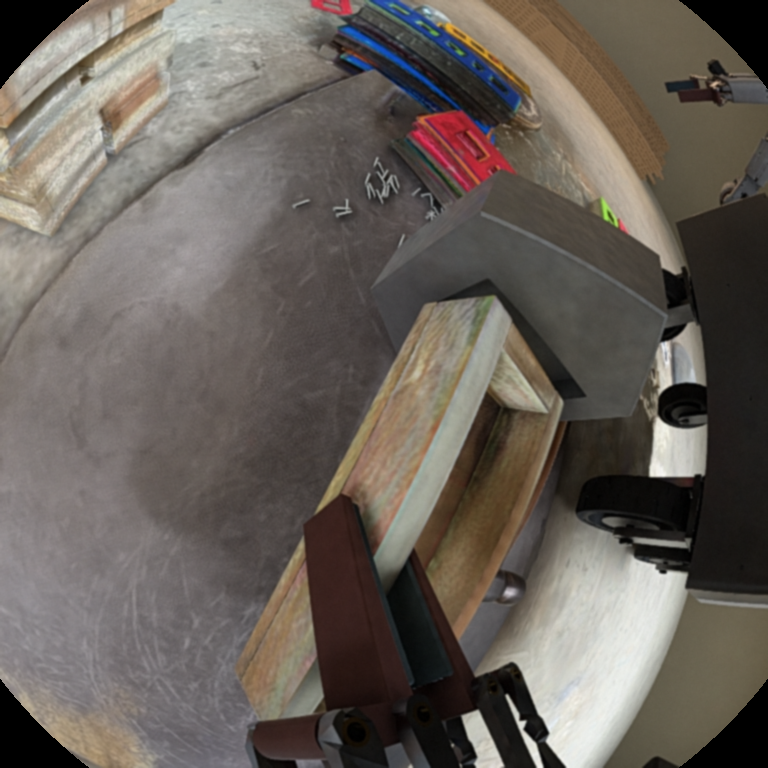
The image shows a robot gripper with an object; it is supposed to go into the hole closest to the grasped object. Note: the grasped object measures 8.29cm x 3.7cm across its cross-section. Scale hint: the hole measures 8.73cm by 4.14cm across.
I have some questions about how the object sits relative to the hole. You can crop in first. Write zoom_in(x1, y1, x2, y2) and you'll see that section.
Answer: zoom_in(290, 170, 720, 600)
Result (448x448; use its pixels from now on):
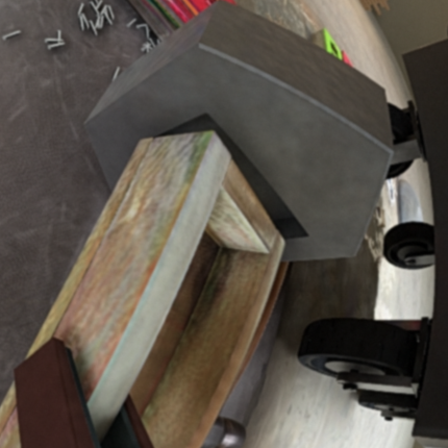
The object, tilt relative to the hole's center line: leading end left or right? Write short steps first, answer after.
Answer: Leading end at [223, 195]
50 mm back along its center line: [180, 298]
If it were straight, that would be at [186, 297]
The difference has a component of 5.1 px left
At about 2.49 px/mm, that's 5.1 / 2.49 = 2.0 mm
Its tail end leans asin(2.0 / 50) = 2° that way, so its leading end points right
=> right
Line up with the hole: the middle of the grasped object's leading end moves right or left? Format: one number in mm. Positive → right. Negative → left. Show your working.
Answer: Leading end at [223, 195], hole at [232, 191]
Gap along the axis ≈ 7.2 mm
Pushed straight in, it lands at [226, 183]
Its miss has a component of 7.6 px left
Scale that way ≈ 2.12 px/mm
Offset = 7.6 / 2.12 = 3.6 mm
=> 3.6
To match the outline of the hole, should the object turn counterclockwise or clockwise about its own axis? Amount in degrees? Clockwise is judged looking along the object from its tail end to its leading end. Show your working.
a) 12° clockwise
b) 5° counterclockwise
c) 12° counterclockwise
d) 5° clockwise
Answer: Across its leading end, its midline runs from [190, 194] to [259, 196]
Matched to the hole, that would run from [195, 198] to [255, 191]
So it's rolled about 12° clockwise
=> c
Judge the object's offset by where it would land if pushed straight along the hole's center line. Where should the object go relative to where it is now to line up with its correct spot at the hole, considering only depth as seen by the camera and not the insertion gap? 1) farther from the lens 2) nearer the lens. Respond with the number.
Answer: 1
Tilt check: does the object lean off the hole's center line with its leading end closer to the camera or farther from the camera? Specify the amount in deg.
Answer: closer, 6°
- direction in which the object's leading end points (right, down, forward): [0.45, -0.86, 0.25]
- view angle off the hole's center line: 55°
